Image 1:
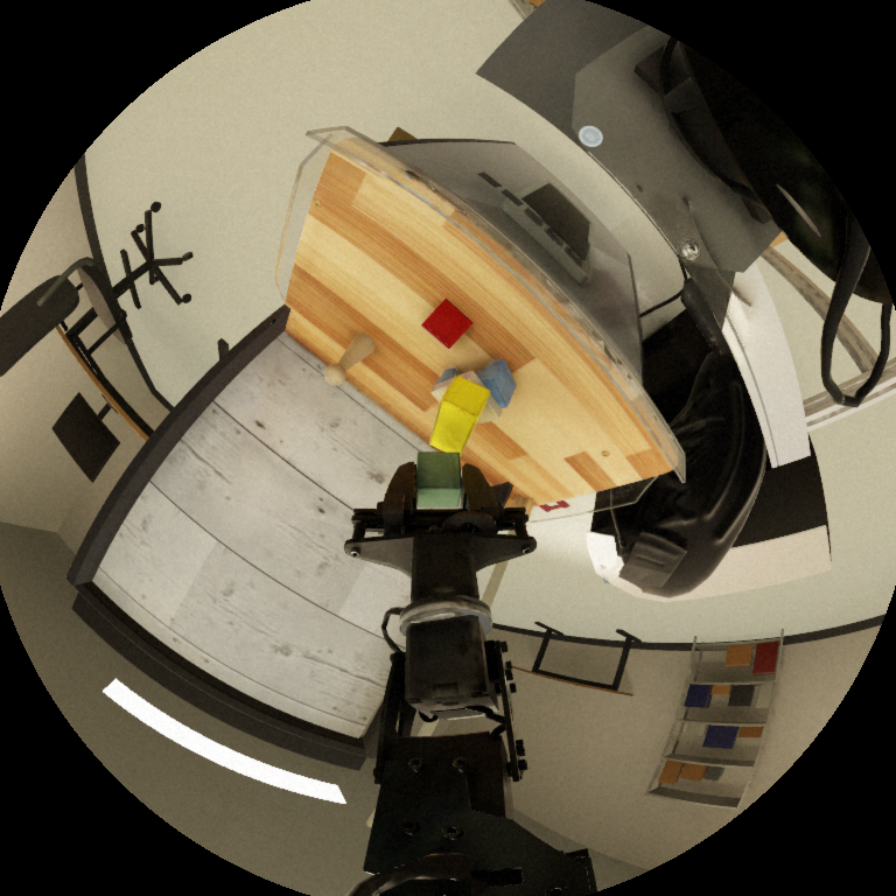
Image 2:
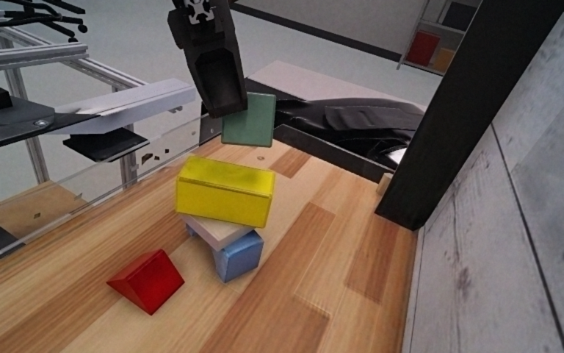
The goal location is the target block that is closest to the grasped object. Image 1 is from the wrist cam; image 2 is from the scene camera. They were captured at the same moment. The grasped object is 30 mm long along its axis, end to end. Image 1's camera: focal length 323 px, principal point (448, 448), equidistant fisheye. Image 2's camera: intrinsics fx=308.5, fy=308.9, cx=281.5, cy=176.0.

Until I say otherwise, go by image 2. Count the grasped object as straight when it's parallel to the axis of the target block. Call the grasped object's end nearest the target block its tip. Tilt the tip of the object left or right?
Left
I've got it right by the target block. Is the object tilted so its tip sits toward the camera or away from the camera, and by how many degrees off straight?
Tip toward the camera, 25°
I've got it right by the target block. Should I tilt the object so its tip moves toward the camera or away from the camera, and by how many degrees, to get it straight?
Tip away from the camera, 25°
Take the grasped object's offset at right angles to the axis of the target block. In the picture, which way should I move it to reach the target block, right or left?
left
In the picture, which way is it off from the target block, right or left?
right
